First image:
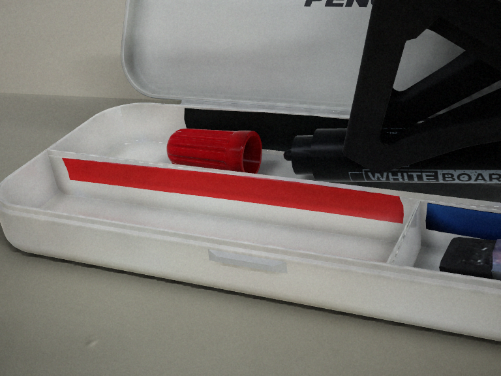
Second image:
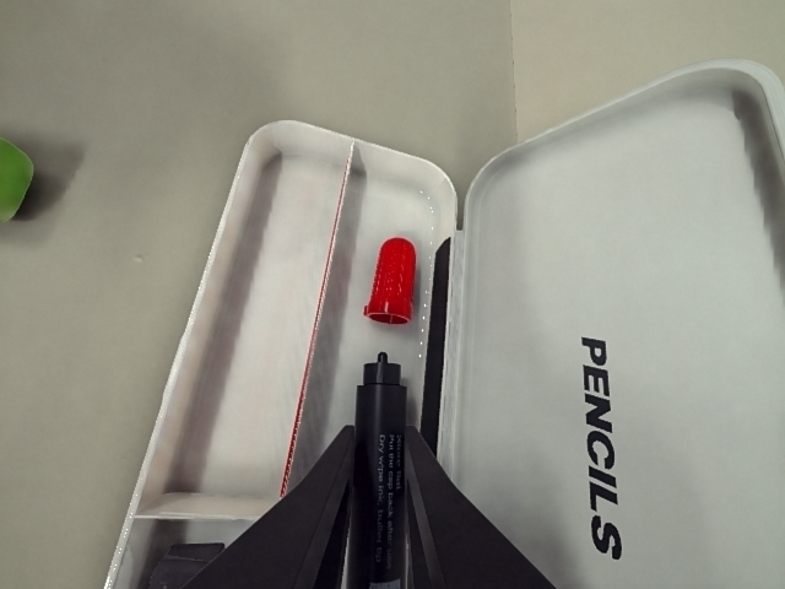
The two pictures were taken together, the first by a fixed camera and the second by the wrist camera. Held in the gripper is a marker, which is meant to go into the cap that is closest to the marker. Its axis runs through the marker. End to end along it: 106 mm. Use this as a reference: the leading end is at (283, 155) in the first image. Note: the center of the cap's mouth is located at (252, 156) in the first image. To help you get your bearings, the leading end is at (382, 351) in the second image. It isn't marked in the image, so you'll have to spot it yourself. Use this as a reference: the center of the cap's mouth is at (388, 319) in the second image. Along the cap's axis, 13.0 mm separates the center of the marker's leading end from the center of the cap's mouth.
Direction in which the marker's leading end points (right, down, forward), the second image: [0.02, -0.94, 0.34]
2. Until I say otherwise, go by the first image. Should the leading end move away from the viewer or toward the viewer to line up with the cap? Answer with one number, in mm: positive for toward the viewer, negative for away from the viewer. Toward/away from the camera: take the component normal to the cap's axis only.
-1.9
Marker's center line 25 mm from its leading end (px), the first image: (353, 155)
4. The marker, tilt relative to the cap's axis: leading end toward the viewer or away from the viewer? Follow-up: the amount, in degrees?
3.3° toward
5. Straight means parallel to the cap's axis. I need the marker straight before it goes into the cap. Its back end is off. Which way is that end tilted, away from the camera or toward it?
Away from the camera.
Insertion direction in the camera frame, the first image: [-0.90, -0.12, 0.41]
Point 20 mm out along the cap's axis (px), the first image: (303, 161)
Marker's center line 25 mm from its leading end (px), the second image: (380, 424)
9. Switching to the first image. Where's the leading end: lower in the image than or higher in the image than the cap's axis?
Higher
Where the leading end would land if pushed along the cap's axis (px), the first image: (250, 152)
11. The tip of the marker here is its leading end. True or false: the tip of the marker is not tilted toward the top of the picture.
True
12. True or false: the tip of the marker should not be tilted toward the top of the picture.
False
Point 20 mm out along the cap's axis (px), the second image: (381, 371)
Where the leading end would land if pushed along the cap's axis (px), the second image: (387, 317)
